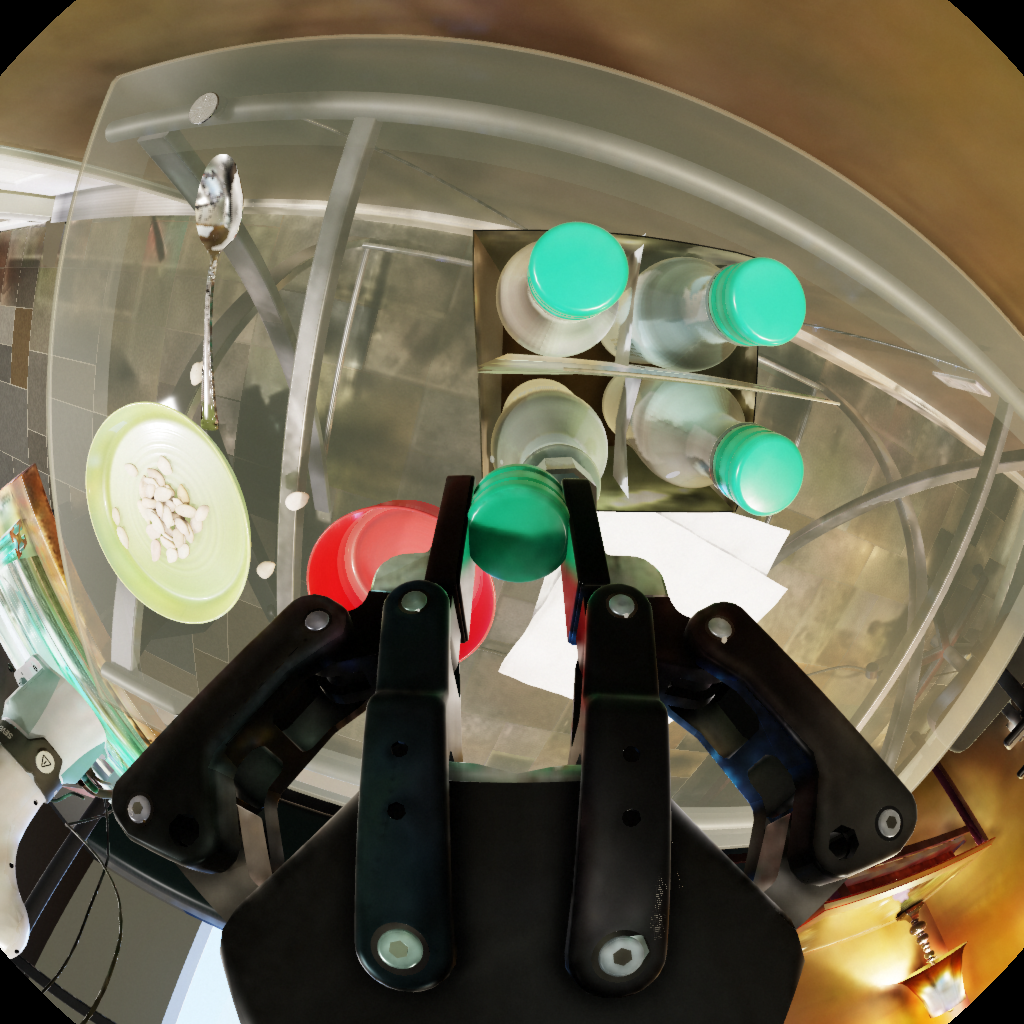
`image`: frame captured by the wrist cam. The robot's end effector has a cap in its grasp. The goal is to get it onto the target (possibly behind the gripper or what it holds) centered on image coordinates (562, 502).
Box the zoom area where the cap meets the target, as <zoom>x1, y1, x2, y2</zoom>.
<zoom>420, 390, 700, 670</zoom>
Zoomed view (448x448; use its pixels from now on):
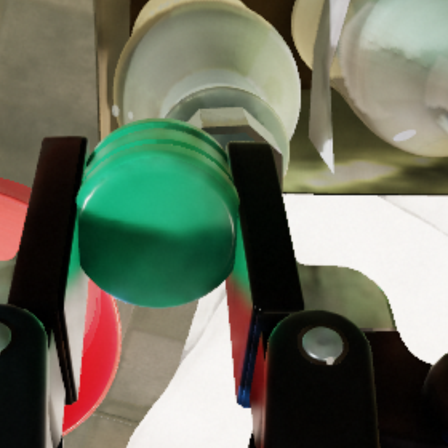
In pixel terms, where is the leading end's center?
[159, 191]
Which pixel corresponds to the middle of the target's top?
[227, 179]
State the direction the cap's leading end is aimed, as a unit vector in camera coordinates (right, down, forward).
[0.03, -0.40, 0.91]
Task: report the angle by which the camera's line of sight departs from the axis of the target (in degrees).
20°
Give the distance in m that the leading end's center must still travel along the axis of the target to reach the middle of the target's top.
0.0070 m
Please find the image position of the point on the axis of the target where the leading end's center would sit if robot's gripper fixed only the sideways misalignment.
[231, 193]
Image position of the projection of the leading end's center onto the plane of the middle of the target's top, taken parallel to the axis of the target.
[159, 177]
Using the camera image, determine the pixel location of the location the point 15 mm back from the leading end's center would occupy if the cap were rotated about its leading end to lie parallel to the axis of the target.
[158, 227]
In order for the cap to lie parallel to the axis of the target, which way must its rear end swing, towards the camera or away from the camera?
Towards
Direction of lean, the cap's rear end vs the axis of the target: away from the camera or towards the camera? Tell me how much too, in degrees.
Away, 3°
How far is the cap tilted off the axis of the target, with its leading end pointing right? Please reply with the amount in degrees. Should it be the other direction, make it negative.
+1
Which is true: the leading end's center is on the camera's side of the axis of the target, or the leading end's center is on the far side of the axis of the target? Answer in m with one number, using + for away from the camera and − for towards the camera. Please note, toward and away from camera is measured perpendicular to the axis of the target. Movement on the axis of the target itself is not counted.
-0.0020
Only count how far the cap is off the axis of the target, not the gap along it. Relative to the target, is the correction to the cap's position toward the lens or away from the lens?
Away from the lens
